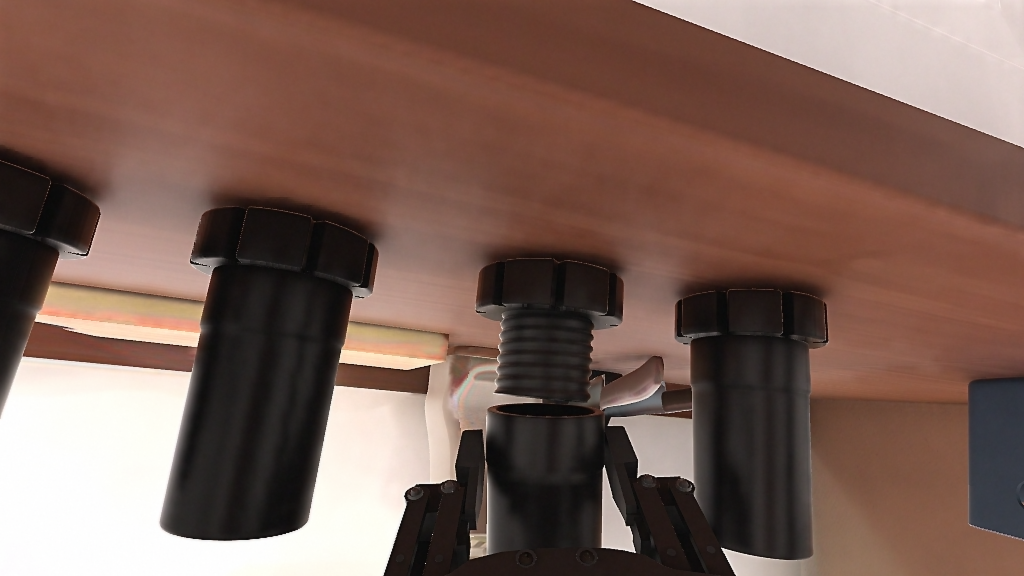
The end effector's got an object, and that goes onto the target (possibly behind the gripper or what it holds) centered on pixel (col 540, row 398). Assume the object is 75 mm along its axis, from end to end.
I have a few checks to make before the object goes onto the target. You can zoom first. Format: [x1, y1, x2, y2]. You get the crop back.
[410, 316, 670, 576]
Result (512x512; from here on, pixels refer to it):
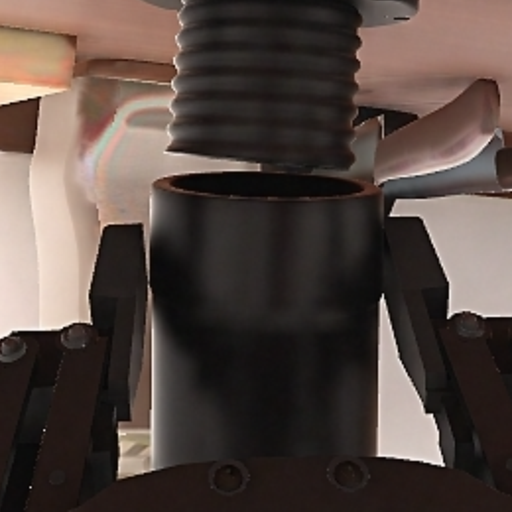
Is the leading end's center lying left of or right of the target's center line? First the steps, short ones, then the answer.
Leading end at (266, 183), target at (256, 162)
Gap along the axis ≈ 3.8 mm
Pushed straight on, it lands at (267, 163)
Its miss has a component of 10.7 px right
Scale that way ≈ 5.34 px/mm
Offset = 10.7 / 5.34 = 2.0 mm
=> Right
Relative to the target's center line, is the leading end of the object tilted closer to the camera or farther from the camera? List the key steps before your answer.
Leading end at (266, 183)
30 mm back along its center line: (264, 350)
If it were straight, that would be at (253, 354)
The difference has a component of 3.4 px farther from the camera
At about 0.99 px/mm, that's 3.4 / 0.99 = 3.4 mm
Its back end leans asin(3.4 / 30) = 7° that way, so its leading end points closer to the camera
=> Closer
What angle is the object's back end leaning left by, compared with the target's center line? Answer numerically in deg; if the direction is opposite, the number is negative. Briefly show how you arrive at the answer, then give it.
Leading end at (266, 183)
30 mm back along its center line: (264, 350)
If it were straight, that would be at (253, 354)
The difference has a component of 10.9 px right
At about 5.51 px/mm, that's 10.9 / 5.51 = 2.0 mm
Its back end leans asin(2.0 / 30) = 4° that way, so its leading end points left
=> -4
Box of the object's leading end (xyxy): [151, 170, 382, 200]
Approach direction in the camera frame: [0.09, -0.97, 0.23]
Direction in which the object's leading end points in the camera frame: [0.02, -0.99, 0.12]
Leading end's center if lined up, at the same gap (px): (255, 183)
